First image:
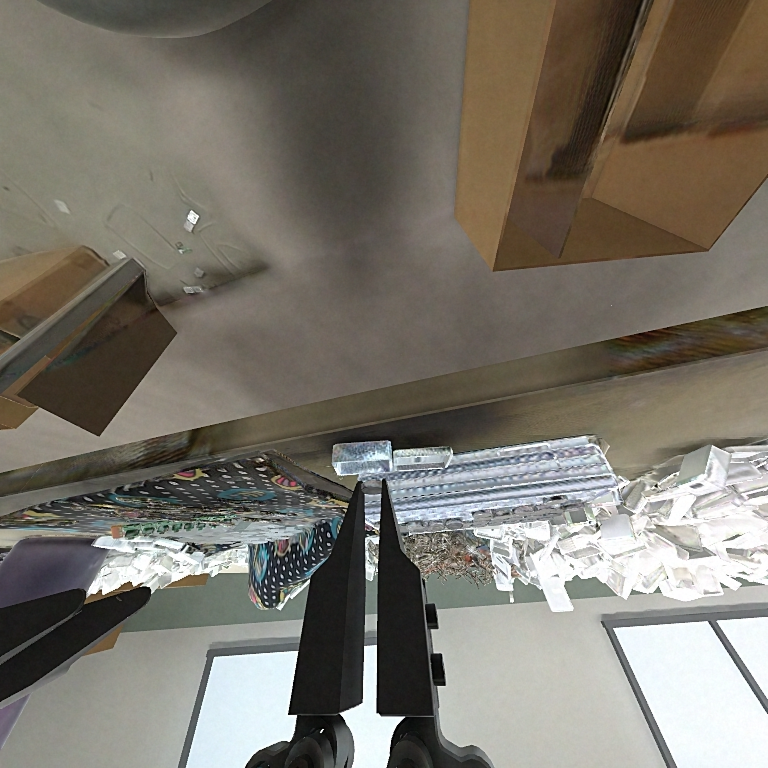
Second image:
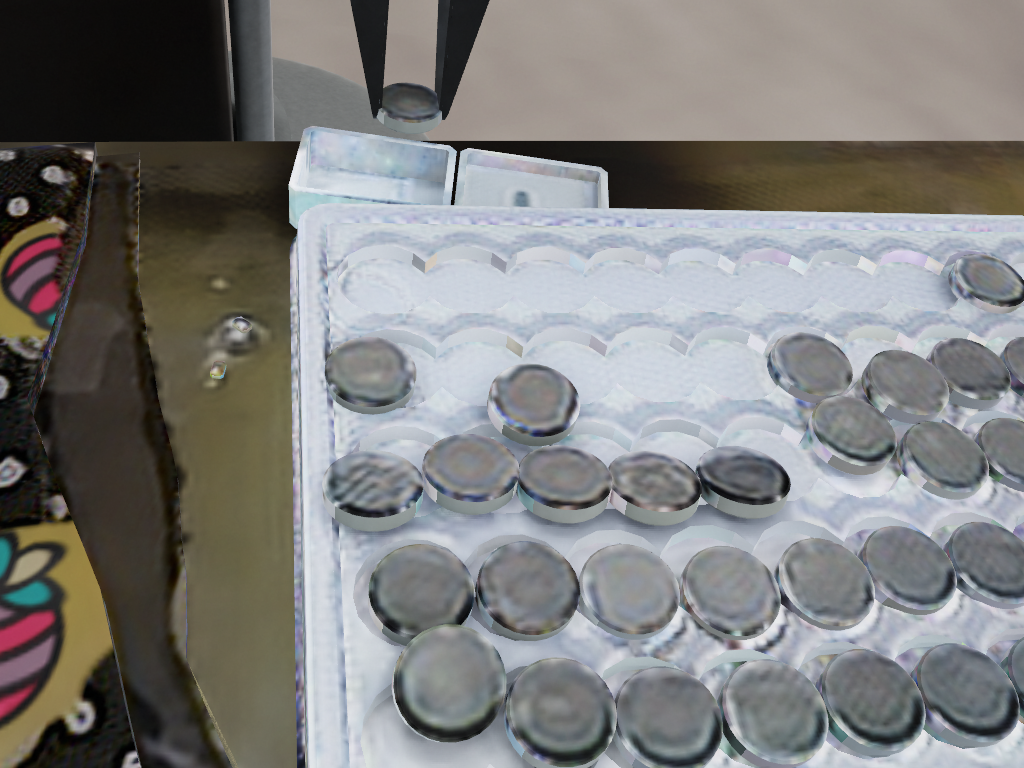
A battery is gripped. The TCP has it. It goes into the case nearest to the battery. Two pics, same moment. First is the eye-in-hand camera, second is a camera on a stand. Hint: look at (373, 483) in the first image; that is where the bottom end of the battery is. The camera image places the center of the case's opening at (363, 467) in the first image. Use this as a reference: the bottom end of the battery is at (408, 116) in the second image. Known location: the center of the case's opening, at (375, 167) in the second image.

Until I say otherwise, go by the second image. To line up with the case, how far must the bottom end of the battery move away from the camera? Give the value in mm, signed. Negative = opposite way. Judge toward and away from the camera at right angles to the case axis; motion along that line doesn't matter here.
-3.5

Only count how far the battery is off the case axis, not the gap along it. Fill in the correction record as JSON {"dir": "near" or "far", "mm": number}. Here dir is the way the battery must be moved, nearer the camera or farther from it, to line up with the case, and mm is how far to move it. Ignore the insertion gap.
{"dir": "near", "mm": 3.5}

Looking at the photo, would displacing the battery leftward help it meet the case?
Yes

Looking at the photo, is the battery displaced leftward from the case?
No

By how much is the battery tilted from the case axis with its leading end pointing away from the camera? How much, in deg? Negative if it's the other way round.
-2

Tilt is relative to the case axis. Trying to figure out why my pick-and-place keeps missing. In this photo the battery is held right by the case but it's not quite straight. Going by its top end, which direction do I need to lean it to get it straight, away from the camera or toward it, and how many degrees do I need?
Toward the camera, 2°

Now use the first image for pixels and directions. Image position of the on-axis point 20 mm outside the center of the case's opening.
(364, 514)

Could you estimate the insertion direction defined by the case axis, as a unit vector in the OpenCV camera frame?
[-0.06, -0.78, 0.62]

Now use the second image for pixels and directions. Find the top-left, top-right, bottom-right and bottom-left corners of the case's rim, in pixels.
(311, 129), (449, 150), (442, 206), (296, 186)

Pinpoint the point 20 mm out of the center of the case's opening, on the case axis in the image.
(381, 68)

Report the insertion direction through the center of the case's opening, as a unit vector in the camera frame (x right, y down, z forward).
[-0.15, 0.63, 0.76]

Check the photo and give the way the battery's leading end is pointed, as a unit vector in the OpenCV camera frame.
[-0.14, 0.65, 0.74]

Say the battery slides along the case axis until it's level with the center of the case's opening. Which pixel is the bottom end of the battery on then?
(404, 157)

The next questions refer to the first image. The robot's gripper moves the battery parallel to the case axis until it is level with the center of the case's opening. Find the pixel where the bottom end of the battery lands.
(373, 463)
